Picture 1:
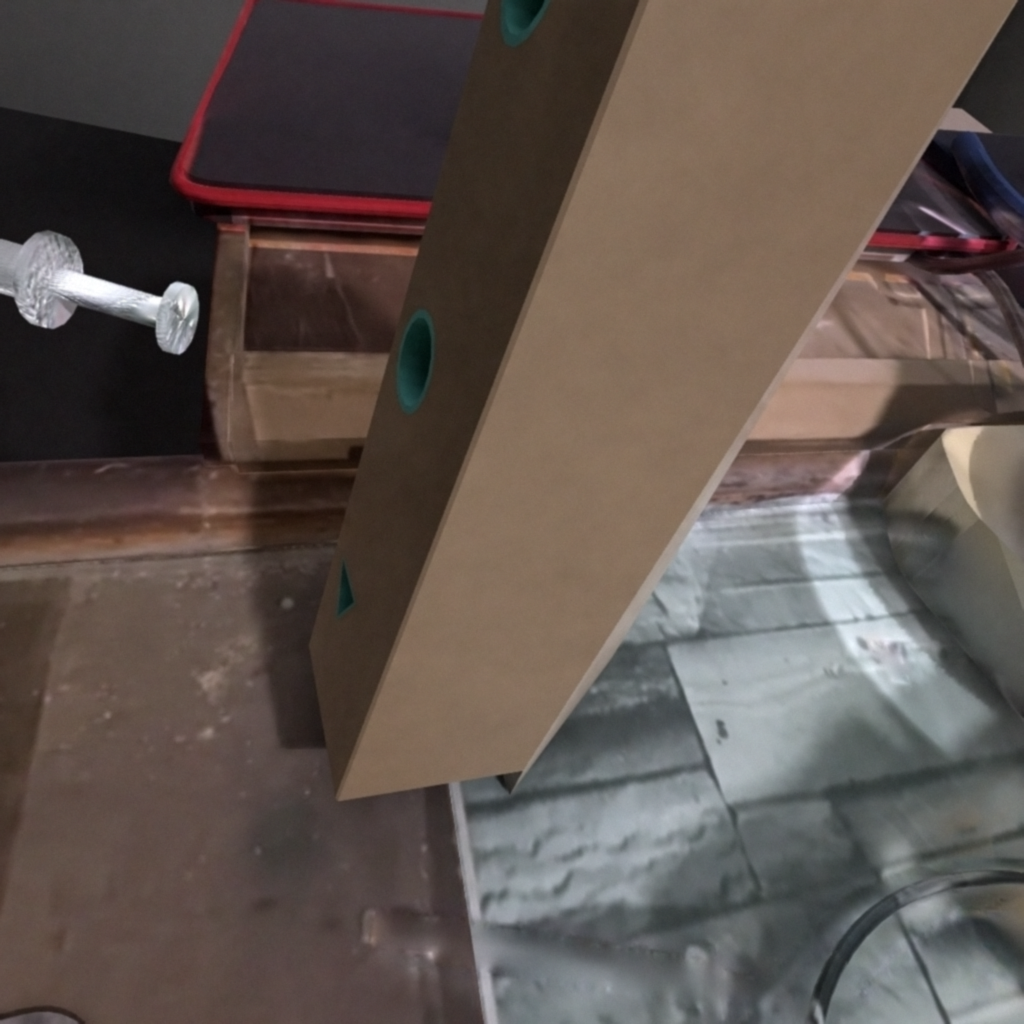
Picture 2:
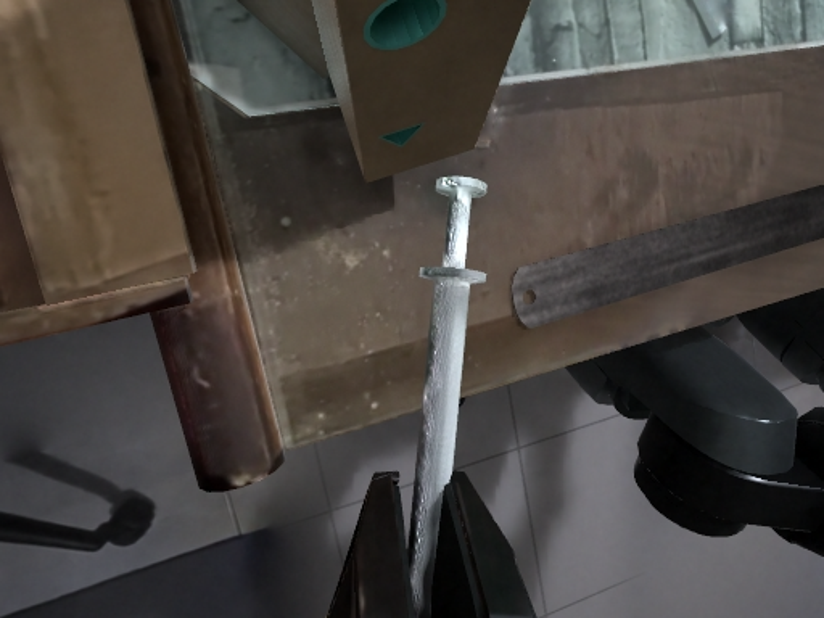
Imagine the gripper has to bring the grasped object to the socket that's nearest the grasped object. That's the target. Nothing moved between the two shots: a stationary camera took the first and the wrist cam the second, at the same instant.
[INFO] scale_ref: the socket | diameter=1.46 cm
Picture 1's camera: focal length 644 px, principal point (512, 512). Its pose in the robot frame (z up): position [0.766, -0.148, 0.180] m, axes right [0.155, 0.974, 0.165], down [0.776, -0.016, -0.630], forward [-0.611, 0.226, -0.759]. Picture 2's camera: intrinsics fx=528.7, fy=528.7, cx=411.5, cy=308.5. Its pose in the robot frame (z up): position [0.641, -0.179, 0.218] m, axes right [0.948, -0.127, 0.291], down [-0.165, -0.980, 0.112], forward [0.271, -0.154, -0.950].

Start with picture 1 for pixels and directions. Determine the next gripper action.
Tilt the grasped object's back end 6° down in the image and 23° closer to the camera, pivoting on its leading end. Then guide it straight in.
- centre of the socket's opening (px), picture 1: (414, 362)
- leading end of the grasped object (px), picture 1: (183, 320)
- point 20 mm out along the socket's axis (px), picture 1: (291, 339)
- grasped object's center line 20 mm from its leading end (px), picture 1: (35, 276)
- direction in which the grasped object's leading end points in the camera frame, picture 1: [0.96, 0.26, 0.14]
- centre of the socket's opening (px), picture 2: (405, 22)
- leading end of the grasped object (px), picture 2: (461, 183)
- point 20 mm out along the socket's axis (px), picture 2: (437, 113)
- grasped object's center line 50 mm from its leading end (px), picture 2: (436, 440)
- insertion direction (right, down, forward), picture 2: [-0.32, -0.95, 0.07]
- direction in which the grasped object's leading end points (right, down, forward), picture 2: [0.10, -0.99, 0.03]
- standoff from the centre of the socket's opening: 35 mm
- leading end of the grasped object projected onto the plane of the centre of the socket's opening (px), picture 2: (405, 22)
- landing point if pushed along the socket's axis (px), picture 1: (414, 362)
